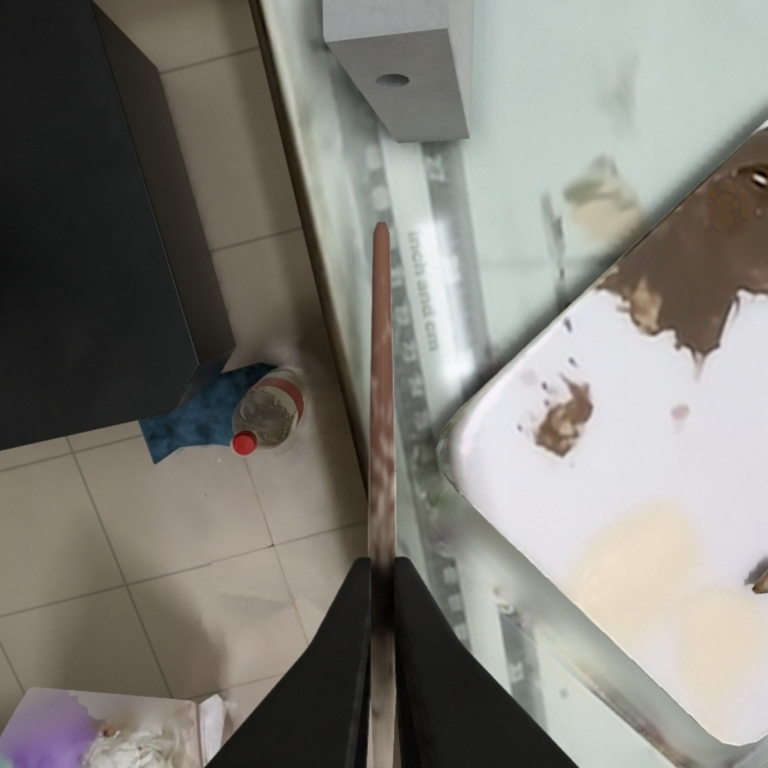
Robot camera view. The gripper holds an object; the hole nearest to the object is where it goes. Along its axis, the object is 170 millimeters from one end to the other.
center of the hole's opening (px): x=392, y=80
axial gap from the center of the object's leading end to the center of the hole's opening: 23.4 mm
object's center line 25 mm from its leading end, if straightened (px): x=381, y=354
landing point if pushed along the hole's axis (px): x=380, y=84
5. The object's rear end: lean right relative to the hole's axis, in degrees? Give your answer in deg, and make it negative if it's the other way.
0.0
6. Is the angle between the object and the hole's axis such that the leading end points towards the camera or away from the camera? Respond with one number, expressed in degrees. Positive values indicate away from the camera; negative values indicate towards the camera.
1.4
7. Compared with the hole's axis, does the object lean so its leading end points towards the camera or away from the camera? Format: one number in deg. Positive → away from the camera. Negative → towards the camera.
1.4
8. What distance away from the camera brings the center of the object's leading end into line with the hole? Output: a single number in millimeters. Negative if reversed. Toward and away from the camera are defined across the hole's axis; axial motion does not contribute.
-1.7
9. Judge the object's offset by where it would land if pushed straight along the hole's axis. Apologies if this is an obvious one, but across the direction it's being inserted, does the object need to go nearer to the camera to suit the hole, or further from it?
nearer
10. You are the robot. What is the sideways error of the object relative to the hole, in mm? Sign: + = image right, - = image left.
-2.1 mm
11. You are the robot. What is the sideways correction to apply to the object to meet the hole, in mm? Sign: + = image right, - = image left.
+2.1 mm
